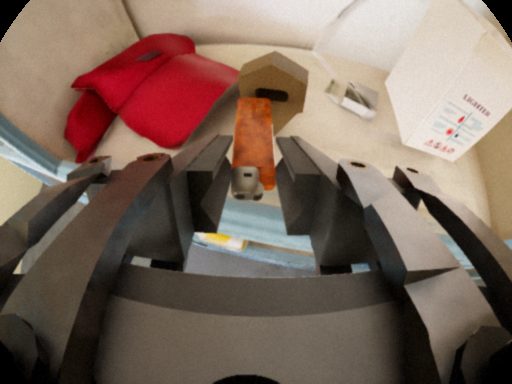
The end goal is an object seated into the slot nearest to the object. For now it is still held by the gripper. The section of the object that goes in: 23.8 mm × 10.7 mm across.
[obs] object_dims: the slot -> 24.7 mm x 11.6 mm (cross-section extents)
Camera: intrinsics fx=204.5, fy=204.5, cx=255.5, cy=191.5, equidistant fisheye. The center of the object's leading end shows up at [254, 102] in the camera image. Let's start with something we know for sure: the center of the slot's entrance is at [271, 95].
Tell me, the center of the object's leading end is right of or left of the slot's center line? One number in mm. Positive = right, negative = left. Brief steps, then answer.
Leading end at [254, 102], slot at [271, 95]
Gap along the axis ≈ 7.8 mm
Pushed straight in, it lands at [256, 96]
Its miss has a component of 14.3 px left
Scale that way ≈ 1.35 px/mm
Offset = 14.3 / 1.35 = 10.6 mm
So: -10.6

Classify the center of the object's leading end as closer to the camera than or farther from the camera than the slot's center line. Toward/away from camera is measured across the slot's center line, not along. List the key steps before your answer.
Leading end at [254, 102], slot at [271, 95]
Gap along the axis ≈ 7.8 mm
Pushed straight in, it lands at [256, 96]
Its miss has a component of 5.1 px farther from the camera
Scale that way ≈ 0.95 px/mm
Offset = 5.1 / 0.95 = 5.4 mm
So: Farther

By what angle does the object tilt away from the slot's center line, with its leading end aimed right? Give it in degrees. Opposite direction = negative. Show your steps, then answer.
Leading end at [254, 102]
50 mm back along its center line: [253, 154]
If it were straight, that would be at [236, 160]
The difference has a component of 15.5 px right
At about 1.7 px/mm, that's 15.5 / 1.7 = 9.1 mm
Its tail end leans asin(9.1 / 50) = 10° that way, so its leading end points left
So: -10

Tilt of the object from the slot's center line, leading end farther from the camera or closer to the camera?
Farther
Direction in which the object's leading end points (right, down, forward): [0.00, -0.88, 0.48]
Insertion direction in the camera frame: [0.21, -0.92, 0.34]
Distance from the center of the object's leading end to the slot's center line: 12.0 mm
